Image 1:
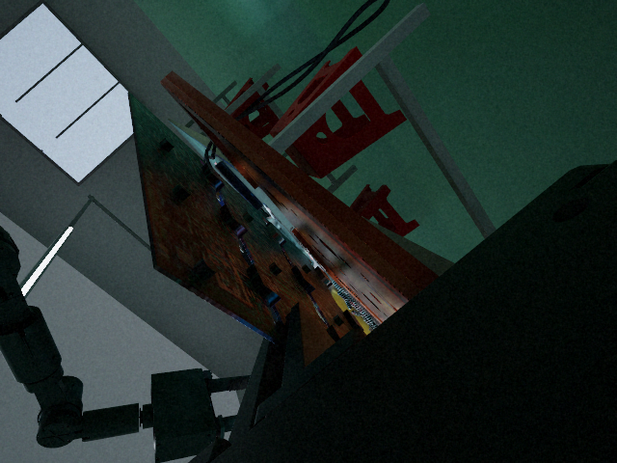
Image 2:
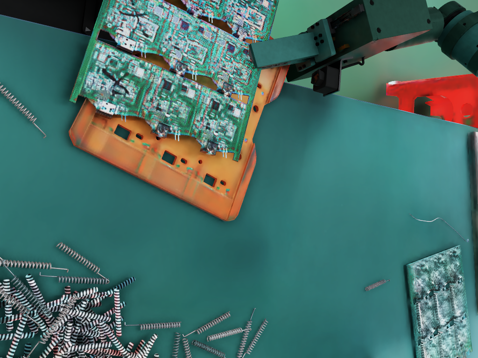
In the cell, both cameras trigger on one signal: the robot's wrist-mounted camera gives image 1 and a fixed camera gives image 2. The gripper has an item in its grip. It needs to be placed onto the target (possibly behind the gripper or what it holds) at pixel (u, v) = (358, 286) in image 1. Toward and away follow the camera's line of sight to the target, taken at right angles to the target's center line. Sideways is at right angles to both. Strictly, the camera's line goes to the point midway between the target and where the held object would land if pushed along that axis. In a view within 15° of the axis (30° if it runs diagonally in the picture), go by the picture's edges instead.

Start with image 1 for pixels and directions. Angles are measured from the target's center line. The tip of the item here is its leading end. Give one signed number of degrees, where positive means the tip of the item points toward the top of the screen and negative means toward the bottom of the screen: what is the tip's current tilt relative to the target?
-3
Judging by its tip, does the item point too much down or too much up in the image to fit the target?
down
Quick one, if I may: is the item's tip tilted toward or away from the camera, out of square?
Toward
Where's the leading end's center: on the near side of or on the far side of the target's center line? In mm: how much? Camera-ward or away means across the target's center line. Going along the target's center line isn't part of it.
far side, 10.9 mm
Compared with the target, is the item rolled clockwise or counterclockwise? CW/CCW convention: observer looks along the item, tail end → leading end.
counterclockwise
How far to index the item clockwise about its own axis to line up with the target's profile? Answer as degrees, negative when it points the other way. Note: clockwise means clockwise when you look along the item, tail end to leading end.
8
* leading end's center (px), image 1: (293, 270)
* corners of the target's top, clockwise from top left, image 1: (181, 96), (454, 330), (510, 448), (334, 274)
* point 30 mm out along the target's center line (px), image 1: (315, 328)
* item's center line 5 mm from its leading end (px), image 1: (286, 277)
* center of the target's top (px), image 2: (202, 85)
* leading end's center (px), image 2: (190, 56)
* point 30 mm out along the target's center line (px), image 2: (218, 77)
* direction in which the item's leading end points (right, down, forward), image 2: [-0.45, 0.05, 0.89]
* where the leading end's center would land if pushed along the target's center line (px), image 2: (181, 62)
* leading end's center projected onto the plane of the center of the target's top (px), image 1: (319, 246)
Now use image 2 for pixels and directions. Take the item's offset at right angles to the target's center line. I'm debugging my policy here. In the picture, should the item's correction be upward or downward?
Downward
